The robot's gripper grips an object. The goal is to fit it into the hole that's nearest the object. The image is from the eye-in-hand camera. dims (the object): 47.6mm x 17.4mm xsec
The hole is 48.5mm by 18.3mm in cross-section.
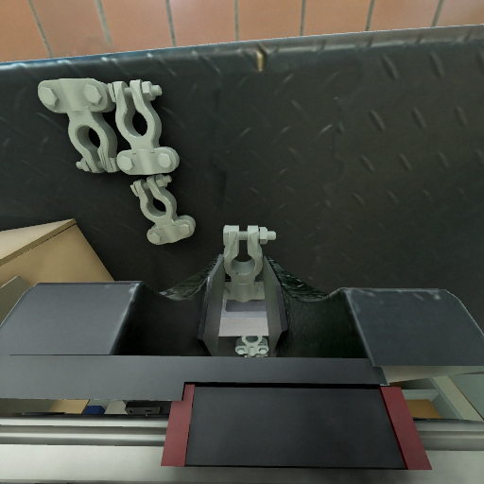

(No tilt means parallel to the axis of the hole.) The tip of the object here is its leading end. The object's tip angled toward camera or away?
toward

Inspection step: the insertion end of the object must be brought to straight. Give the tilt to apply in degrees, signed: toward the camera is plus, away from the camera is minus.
-13°

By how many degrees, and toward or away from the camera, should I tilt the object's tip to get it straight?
13 degrees, away from the camera.

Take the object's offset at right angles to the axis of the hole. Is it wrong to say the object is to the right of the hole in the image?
Yes
